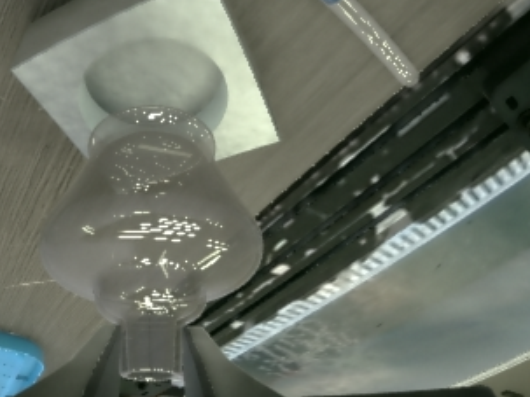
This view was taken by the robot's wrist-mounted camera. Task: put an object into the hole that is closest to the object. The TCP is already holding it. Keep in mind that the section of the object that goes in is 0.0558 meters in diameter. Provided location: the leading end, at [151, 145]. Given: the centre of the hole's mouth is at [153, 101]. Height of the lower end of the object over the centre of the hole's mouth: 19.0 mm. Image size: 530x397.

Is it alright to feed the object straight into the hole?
No. Tilt the object's tail end 10 deg towards the camera, pivoting on its leading end. Shift the object 8.2 mm towards the camera. Then push it straight in.
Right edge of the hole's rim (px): [228, 102]
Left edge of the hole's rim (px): [78, 103]
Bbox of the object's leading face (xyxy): [89, 102, 214, 180]
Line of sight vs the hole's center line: 36 deg
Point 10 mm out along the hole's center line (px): [153, 115]
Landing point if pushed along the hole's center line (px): [151, 116]
